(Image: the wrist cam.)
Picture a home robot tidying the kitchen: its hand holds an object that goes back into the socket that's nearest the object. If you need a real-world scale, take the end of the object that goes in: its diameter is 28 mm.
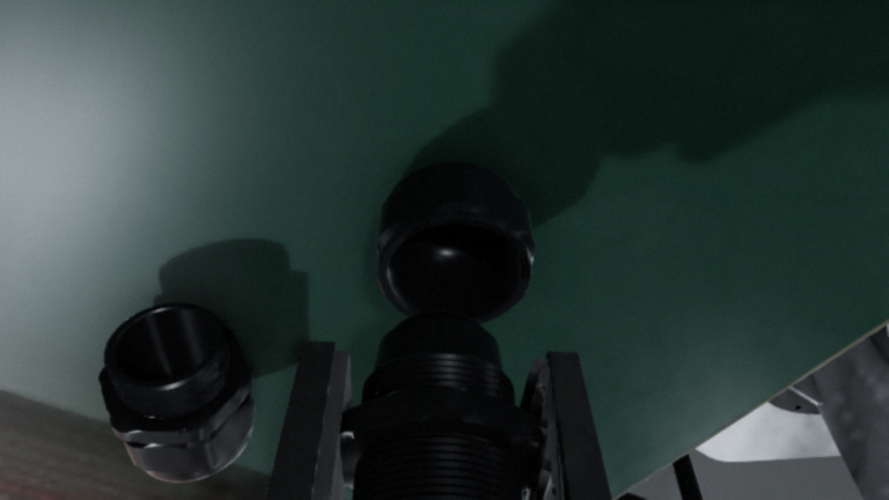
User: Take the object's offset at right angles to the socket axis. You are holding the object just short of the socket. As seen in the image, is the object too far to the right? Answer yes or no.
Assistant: No
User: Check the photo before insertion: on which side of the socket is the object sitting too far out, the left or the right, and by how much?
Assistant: The left, 4 mm
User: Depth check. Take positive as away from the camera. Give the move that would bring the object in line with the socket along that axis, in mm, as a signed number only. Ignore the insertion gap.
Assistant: -1
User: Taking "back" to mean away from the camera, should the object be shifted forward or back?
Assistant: forward
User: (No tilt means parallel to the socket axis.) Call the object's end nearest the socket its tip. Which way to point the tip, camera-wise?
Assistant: Away from the camera.
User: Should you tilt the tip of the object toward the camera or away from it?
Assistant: away
